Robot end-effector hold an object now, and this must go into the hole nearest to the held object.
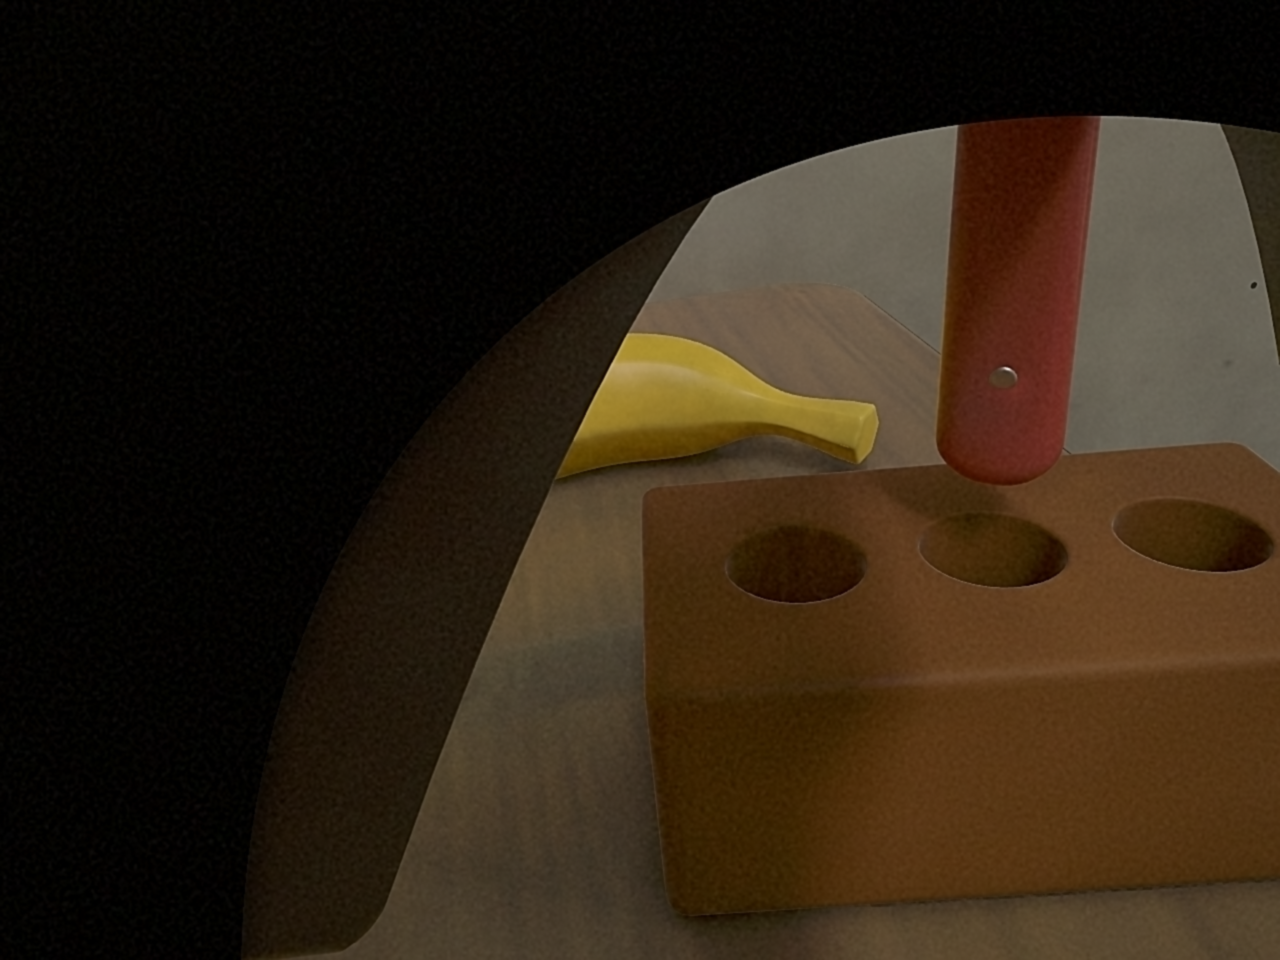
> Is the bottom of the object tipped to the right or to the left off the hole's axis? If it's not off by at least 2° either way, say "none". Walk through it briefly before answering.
Bottom at (995, 471)
30 mm back along its center line: (1014, 271)
If it were straight, that would be at (1012, 263)
The difference has a component of 2.0 px to the right
At about 8.48 px/mm, that's 2.0 / 8.48 = 0.2 mm
Its top leans asin(0.2 / 30) = 0° that way
So: none

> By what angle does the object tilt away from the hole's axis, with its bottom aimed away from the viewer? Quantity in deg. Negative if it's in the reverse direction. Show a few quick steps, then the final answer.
If it were straight, the object would be seen about 63° from end-on
It's seen about 57° from end-on
Its top leans 63 - 57 = 6° toward the viewer, so its bottom points away from the viewer
So: 6

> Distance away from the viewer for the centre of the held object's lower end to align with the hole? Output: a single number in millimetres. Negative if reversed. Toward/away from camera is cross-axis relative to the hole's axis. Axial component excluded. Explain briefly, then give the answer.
Bottom at (995, 471), hole at (991, 547)
Gap along the axis ≈ 9.7 mm
Pushed straight in, it lands at (990, 530)
Its miss has a component of 16.7 px away from the viewer
Scale that way ≈ 3.59 px/mm
Offset = 16.7 / 3.59 = 4.7 mm
So: -4.7
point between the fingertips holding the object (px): (1045, 29)
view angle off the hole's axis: 58°
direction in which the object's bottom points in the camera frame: [0.12, 0.83, 0.55]
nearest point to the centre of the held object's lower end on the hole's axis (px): (996, 487)
